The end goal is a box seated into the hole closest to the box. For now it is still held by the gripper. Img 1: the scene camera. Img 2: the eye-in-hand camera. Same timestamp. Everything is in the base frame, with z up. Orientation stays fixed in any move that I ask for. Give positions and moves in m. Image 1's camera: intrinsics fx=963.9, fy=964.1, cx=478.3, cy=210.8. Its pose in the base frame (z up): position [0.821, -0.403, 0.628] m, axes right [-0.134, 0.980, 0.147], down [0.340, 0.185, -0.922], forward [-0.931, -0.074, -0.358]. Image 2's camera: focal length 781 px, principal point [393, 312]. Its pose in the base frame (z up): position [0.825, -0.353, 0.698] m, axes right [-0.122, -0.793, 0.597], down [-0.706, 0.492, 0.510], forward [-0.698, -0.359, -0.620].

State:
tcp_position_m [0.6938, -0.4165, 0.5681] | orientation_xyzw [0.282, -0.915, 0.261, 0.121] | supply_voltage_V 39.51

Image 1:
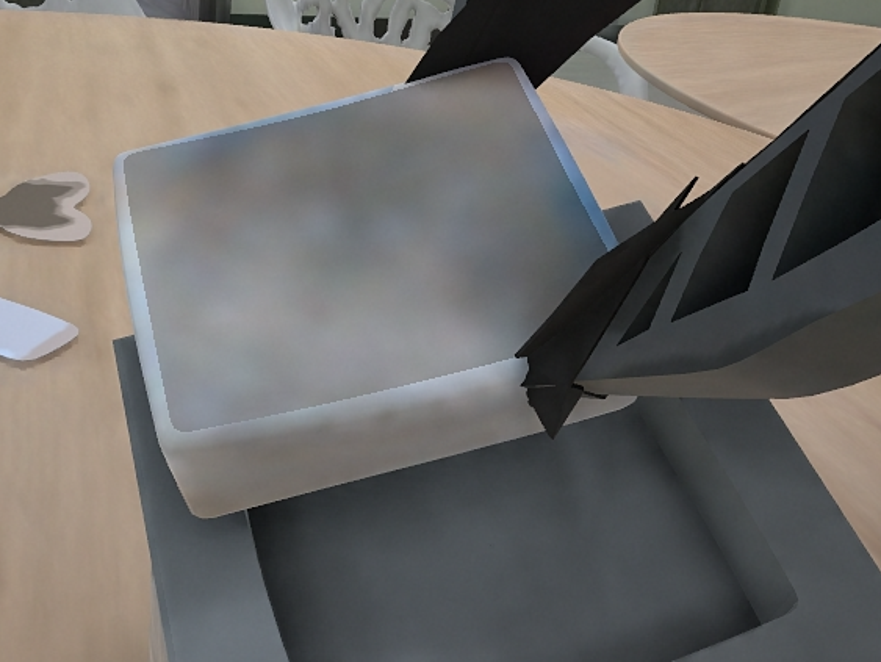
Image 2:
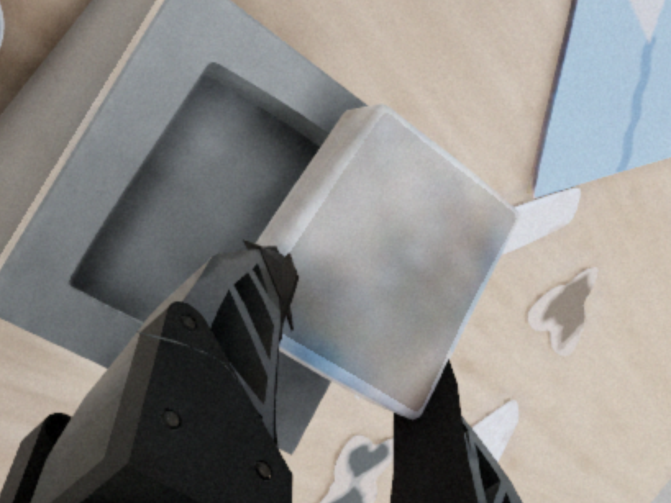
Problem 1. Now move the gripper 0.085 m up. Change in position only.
[0.0000, 0.0000, 0.0850]
